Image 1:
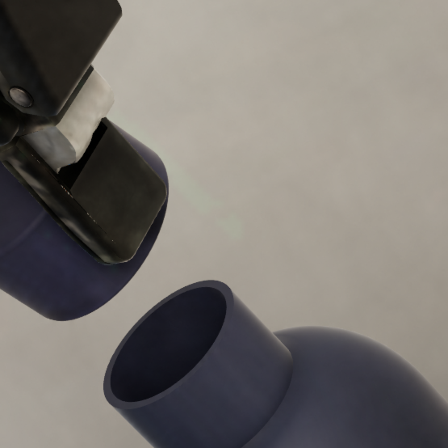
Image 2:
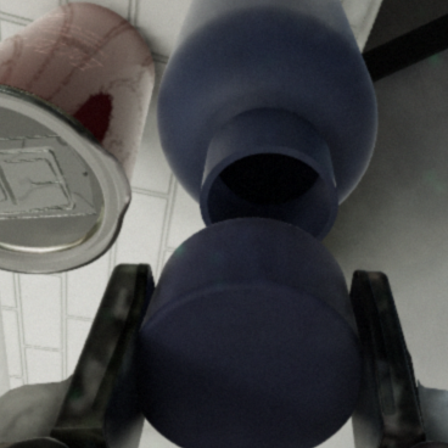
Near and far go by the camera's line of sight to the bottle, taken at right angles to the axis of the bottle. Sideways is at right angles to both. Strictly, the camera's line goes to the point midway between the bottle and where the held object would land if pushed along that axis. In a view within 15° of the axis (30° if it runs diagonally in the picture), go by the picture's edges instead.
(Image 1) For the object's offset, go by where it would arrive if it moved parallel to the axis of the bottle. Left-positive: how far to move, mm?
5.9 mm

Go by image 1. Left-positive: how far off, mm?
-5.9 mm

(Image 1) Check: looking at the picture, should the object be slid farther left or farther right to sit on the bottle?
Farther left

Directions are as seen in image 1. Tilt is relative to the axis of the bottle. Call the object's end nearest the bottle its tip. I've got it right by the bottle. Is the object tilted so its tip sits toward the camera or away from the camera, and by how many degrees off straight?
Tip away from the camera, 8°

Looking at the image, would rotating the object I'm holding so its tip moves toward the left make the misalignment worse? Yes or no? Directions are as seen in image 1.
No
